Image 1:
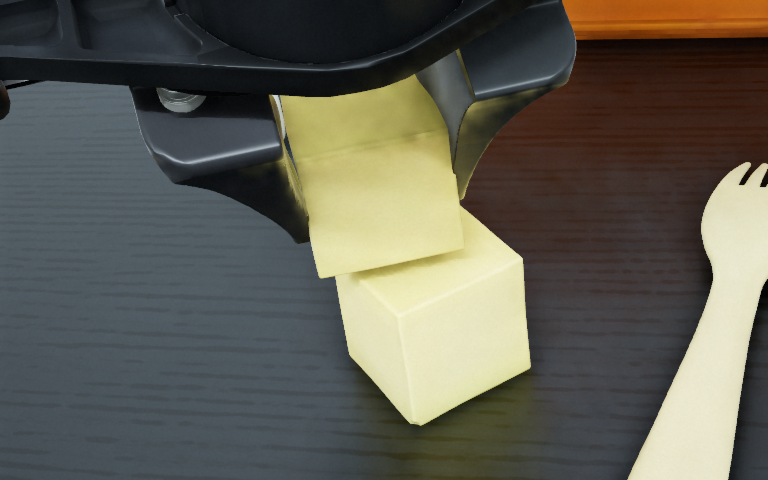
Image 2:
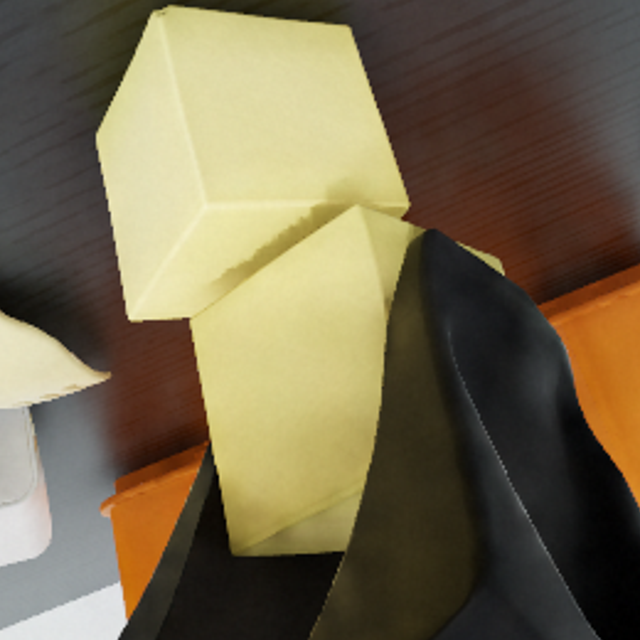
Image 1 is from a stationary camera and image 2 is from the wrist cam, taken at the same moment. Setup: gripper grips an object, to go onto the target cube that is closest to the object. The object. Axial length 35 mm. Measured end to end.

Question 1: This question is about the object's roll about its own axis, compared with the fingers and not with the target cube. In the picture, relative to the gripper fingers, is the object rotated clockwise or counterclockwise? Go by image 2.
It's rotated clockwise.
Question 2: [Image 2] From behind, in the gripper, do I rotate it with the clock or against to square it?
against
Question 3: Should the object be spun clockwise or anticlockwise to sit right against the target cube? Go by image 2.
anticlockwise
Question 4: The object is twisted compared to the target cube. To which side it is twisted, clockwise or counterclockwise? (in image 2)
Clockwise
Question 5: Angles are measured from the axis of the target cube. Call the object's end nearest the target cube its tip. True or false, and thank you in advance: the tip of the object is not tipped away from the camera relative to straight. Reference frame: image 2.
False
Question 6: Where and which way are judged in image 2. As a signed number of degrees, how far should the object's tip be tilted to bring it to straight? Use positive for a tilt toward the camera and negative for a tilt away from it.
+3.6°
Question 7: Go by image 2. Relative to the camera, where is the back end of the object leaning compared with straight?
Toward the camera
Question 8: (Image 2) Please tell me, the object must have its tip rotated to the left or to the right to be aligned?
To the left.
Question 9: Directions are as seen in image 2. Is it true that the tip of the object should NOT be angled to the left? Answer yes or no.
no
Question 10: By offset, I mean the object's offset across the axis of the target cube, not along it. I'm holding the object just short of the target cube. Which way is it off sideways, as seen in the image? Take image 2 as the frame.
Right.
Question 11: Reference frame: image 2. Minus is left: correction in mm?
-10.5 mm
